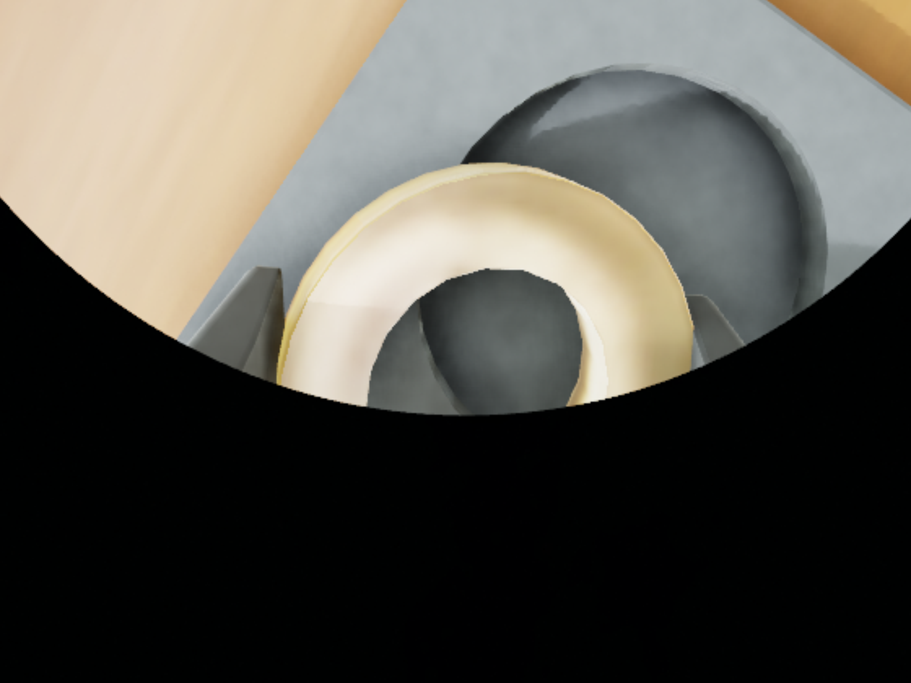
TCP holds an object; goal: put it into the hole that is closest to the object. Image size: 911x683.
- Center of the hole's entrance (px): [622, 273]
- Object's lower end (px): [469, 361]
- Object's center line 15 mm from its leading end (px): [471, 386]
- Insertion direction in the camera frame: [-0.03, -0.12, 0.99]
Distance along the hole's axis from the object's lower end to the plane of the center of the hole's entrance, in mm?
Can't tell exactly when looking along the axis: about 6 to 23 mm. A look from the side would help.
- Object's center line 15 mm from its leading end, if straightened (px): [472, 382]
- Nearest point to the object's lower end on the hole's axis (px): [632, 279]
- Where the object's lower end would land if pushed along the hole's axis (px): [467, 350]
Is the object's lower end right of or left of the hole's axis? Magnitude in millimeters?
Left, 19 mm
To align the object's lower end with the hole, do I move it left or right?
Right
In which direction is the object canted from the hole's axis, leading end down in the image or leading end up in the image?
Up
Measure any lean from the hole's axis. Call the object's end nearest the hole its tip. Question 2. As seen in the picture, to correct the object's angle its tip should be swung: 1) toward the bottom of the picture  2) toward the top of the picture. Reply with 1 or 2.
1
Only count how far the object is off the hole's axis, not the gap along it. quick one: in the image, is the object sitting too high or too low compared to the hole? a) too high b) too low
b
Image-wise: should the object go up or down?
Up
